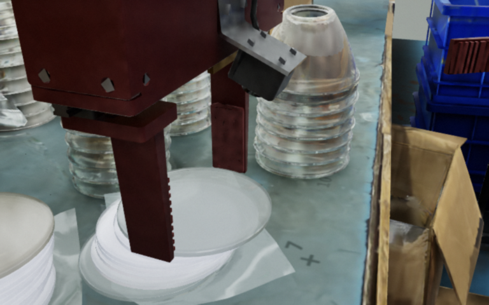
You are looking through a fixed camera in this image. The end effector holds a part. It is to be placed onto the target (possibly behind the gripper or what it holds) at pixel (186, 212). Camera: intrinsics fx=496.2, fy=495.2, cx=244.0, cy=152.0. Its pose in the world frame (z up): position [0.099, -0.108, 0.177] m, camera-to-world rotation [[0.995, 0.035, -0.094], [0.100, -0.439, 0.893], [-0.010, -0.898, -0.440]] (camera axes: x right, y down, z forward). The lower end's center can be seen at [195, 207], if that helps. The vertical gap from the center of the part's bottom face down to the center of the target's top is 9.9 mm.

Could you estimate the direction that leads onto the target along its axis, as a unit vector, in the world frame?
[0.00, 0.00, -1.00]
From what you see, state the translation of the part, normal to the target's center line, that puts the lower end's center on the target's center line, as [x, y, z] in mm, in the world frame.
[-7.6, 9.4, 0.0]
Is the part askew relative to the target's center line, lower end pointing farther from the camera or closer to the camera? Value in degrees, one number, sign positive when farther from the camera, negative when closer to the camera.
1
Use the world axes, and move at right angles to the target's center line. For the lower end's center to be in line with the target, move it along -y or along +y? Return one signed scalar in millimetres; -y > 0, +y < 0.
-9.4
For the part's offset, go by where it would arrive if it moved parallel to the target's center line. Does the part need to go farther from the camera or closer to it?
Farther from the camera, by 10.9 mm.
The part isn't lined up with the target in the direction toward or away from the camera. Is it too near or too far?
Too near
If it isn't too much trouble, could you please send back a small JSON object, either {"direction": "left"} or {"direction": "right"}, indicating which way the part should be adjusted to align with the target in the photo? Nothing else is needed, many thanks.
{"direction": "left"}
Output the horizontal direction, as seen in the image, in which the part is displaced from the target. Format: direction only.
right
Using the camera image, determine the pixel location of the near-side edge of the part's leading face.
[199, 256]
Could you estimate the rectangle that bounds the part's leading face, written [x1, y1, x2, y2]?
[116, 170, 271, 257]
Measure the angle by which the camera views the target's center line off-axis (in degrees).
57°
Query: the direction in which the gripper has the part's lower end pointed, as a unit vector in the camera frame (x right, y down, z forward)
[0.00, 0.89, 0.45]
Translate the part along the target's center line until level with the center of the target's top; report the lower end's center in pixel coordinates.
[195, 222]
